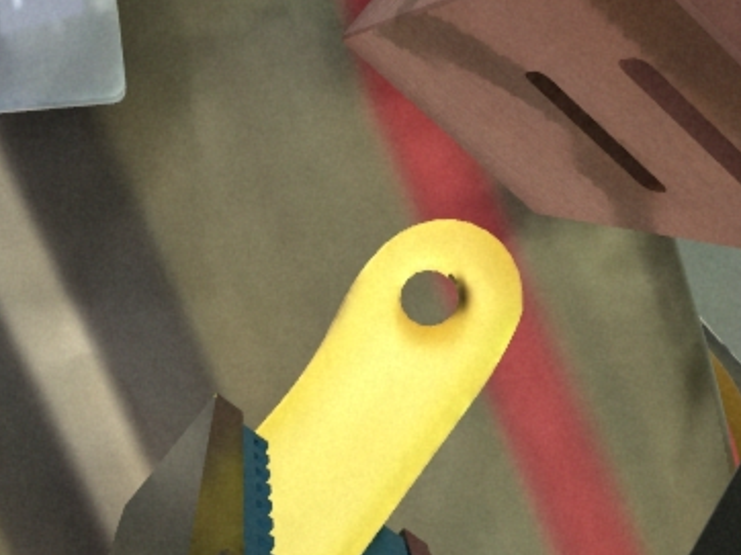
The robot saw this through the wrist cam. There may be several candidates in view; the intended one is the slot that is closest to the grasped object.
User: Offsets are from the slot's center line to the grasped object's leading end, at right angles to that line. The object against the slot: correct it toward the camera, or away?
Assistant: away
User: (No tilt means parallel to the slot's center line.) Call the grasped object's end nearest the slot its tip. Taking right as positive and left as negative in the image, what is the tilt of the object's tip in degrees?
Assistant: -4°
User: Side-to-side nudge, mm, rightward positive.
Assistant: 2.3 mm
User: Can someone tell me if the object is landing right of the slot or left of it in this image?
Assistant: It's landing left of it.
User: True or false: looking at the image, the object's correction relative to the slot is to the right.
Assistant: True
